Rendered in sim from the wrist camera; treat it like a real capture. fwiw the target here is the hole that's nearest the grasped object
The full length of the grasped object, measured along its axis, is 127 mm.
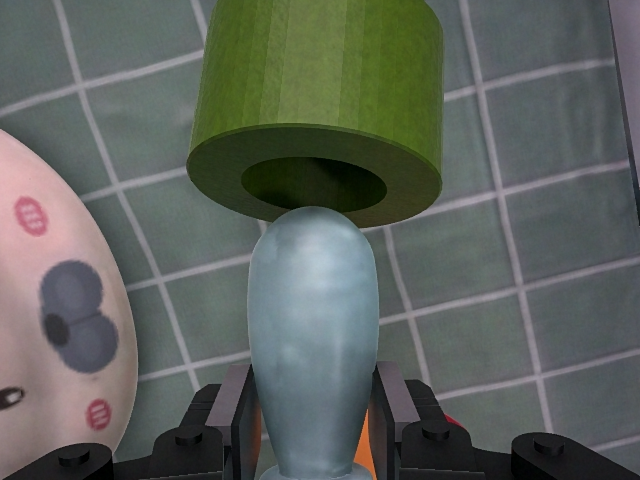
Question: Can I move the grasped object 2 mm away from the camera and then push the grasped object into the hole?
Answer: Not yet. That move goes the wrong way. Swing the grasped object's rear end 6° left and 12° towards the camera, pivoting on its leading end. Move the grasped object 2 mm towards the camera. Then slide it straight in.
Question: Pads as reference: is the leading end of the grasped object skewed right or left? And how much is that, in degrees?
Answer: 0°
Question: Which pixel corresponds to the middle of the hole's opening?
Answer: [313, 187]
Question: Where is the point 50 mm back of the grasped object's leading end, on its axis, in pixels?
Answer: [315, 414]
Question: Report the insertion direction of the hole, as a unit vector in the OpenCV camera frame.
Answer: [0.08, -0.95, 0.31]
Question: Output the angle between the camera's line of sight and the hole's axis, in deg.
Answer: 67°
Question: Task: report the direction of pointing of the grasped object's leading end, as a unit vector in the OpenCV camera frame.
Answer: [-0.02, -0.99, 0.10]
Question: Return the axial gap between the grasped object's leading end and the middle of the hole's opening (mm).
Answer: 4 mm
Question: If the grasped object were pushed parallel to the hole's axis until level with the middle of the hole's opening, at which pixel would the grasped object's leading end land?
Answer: [313, 191]
